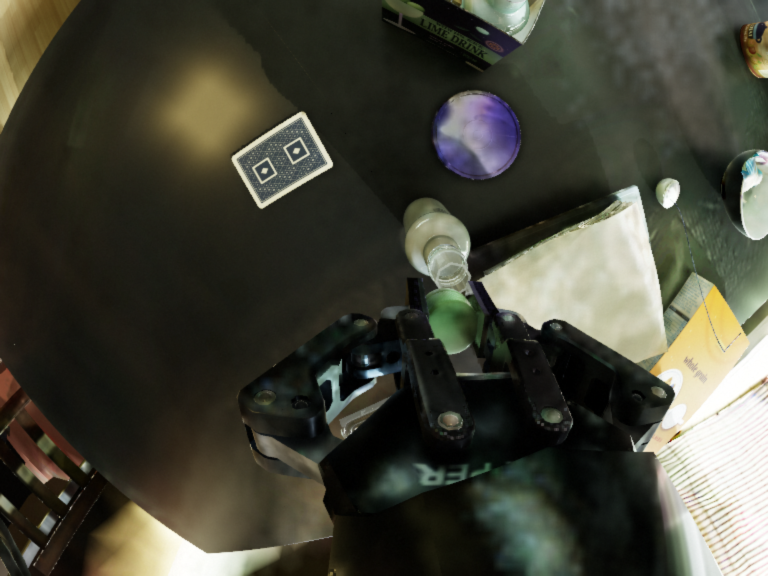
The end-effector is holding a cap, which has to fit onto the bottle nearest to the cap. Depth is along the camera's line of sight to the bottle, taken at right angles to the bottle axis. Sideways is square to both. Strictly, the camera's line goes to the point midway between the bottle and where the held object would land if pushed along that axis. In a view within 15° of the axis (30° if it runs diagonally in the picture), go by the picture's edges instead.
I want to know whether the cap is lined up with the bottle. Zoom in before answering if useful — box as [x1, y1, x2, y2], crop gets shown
[360, 220, 510, 370]
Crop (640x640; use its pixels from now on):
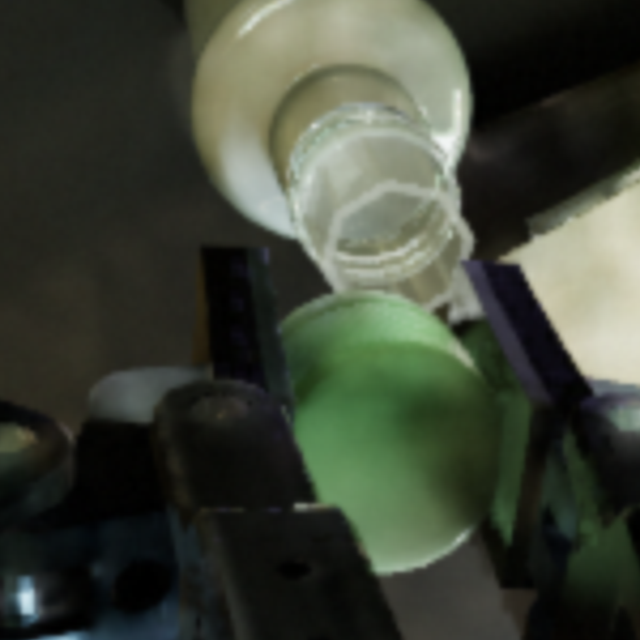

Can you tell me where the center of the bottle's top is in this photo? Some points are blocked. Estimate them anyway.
(397, 253)

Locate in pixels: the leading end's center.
(356, 395)

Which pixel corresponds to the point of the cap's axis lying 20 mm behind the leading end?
(385, 453)

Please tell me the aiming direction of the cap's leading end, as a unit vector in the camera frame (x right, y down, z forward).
[0.02, -0.23, 0.97]

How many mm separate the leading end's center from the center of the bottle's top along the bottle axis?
28.7 mm

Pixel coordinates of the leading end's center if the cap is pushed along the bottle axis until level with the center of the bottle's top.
(326, 294)

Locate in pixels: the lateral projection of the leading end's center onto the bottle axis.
(439, 348)

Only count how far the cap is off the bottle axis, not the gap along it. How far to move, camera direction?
1.9 mm toward the camera.

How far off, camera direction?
1.9 mm too far from the camera.

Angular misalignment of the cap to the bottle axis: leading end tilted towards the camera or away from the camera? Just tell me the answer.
Away

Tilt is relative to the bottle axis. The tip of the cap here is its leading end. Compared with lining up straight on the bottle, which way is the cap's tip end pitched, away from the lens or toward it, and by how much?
Away from the lens, 9.1°

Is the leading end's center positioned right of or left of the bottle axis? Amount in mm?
Left, 10.7 mm

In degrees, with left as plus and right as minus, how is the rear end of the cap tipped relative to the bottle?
-3.6°

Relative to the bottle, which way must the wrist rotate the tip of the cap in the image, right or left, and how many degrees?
Right, 3.6 degrees

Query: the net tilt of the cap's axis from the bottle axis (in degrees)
9.8 degrees
